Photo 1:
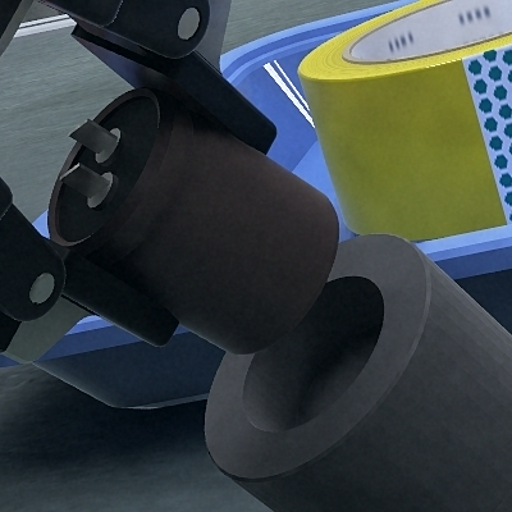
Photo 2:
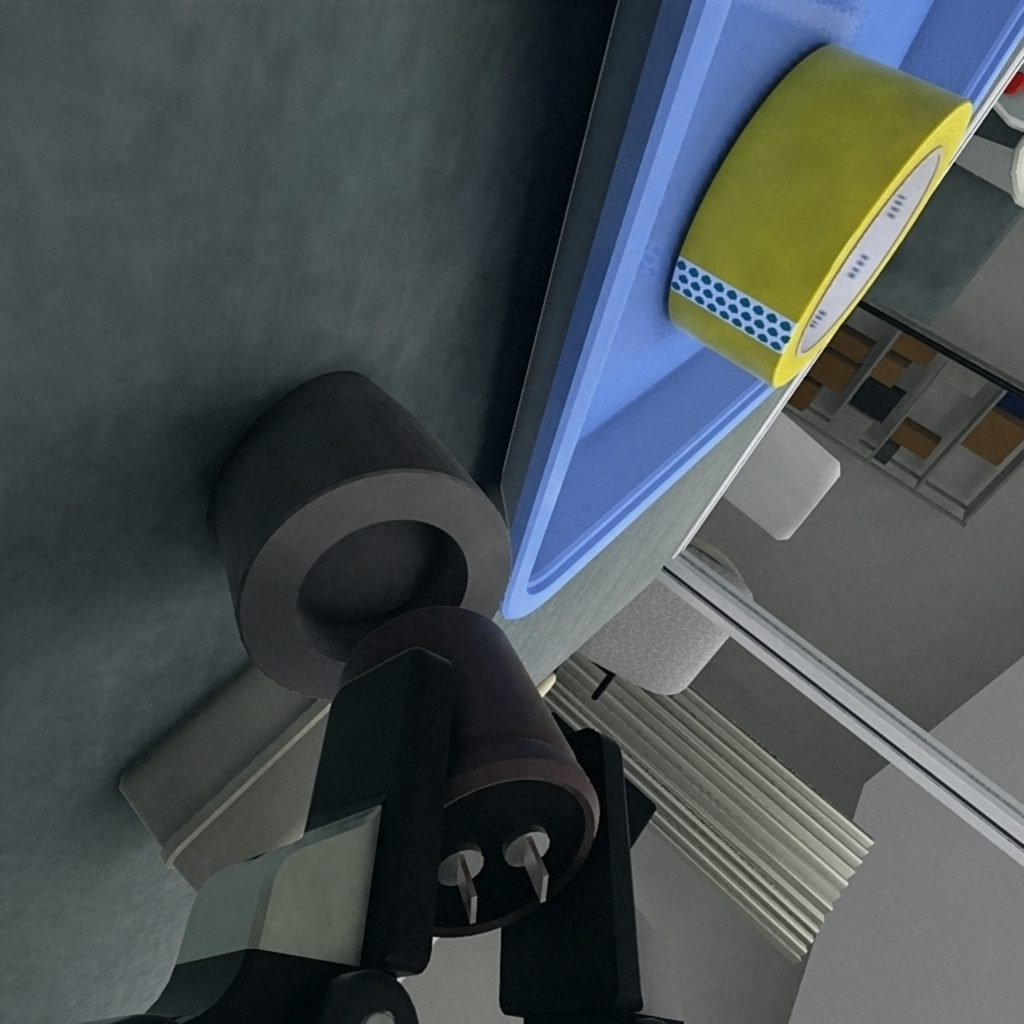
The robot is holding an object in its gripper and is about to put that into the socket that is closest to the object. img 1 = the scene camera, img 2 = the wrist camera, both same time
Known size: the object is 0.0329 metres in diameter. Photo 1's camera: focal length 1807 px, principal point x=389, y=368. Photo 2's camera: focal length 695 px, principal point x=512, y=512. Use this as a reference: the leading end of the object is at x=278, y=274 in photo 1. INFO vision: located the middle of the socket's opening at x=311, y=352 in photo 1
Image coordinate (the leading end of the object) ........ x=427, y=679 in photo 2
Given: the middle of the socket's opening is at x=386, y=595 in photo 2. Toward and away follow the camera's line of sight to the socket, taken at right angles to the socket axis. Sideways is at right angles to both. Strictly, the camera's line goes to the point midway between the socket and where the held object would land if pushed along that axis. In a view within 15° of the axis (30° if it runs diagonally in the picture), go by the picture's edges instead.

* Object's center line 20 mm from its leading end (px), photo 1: x=191, y=221
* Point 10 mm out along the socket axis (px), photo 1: x=275, y=322
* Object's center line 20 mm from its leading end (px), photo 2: x=457, y=758
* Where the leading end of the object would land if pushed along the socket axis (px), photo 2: x=398, y=620
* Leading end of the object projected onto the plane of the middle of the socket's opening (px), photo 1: x=342, y=329
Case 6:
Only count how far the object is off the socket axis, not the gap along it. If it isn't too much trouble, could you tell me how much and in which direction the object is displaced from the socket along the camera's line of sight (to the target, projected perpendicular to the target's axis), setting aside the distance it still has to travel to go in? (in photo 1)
3 mm toward the camera
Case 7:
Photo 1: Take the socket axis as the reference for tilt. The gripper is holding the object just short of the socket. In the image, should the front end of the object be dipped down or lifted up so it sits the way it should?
down
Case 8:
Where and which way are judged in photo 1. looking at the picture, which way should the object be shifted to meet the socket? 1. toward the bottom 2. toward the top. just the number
1
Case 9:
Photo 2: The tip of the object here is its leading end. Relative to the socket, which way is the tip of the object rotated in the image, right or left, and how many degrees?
Right, 3.9 degrees
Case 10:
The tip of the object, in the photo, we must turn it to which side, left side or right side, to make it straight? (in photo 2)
left
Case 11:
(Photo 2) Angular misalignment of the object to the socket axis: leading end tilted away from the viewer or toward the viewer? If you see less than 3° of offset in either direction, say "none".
Away
